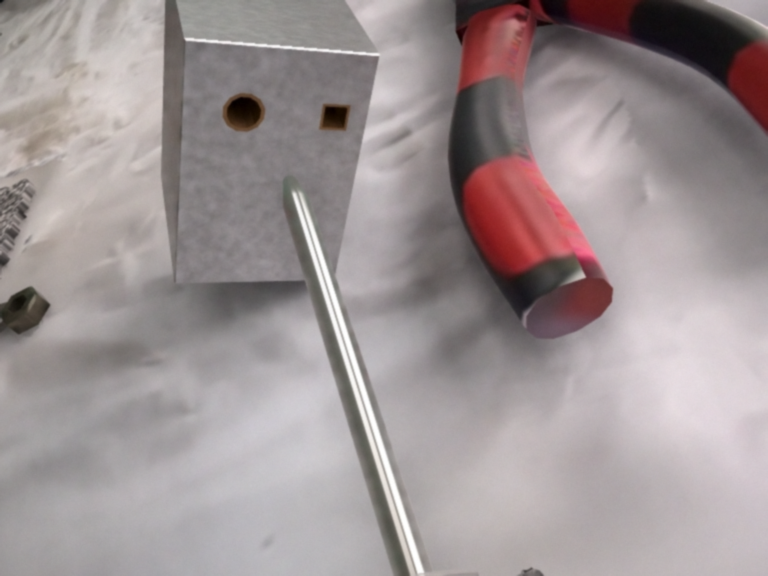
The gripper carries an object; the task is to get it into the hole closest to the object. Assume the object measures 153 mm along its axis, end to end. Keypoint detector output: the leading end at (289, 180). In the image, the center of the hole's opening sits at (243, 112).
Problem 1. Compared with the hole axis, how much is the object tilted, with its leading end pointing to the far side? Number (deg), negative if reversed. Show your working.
Leading end at (289, 180)
50 mm back along its center line: (363, 414)
If it were straight, that would be at (358, 378)
The difference has a component of 39.1 px to the far side
At about 4.58 px/mm, that's 39.1 / 4.58 = 8.5 mm
Its rear end leans asin(8.5 / 50) = 10° that way, so its leading end points to the near side
So: -10
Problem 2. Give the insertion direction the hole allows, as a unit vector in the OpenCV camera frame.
[-0.27, -0.64, 0.72]
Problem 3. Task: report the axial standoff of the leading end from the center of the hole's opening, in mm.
28.5
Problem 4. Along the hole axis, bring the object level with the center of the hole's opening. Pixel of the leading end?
(263, 106)
